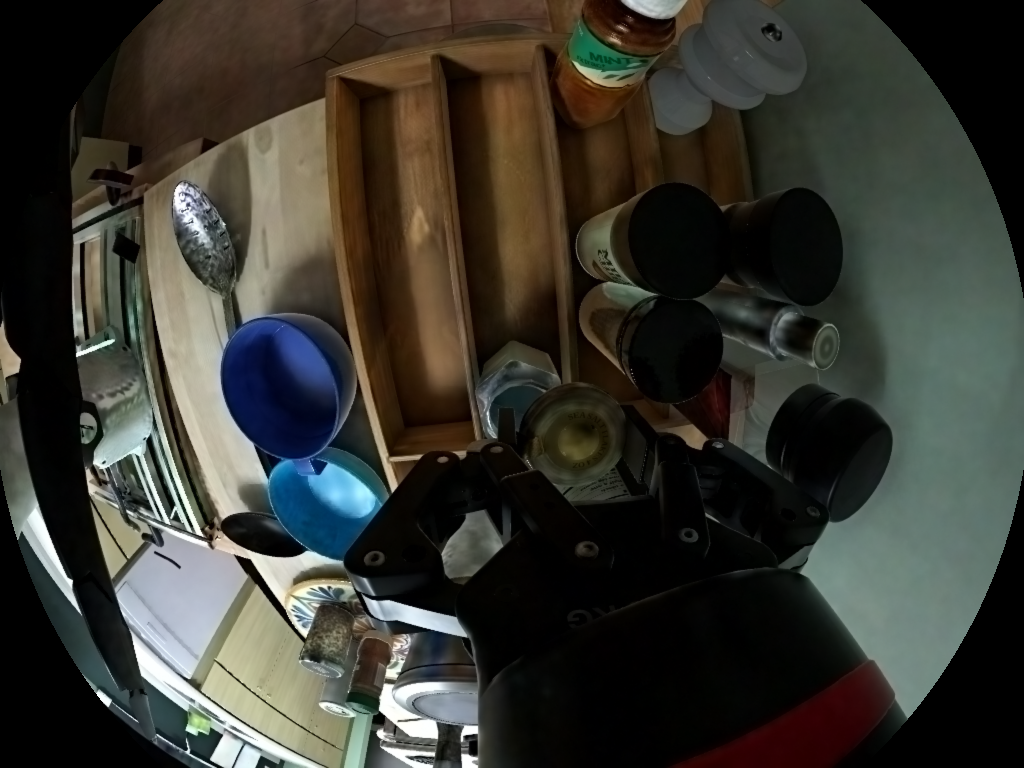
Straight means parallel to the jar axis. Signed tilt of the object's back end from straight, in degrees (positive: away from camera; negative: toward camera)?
-3°

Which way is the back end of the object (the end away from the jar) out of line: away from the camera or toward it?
Toward it

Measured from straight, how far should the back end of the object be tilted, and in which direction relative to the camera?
3°, away from the camera

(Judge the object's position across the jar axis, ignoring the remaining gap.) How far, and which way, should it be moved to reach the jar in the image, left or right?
21.1 mm left
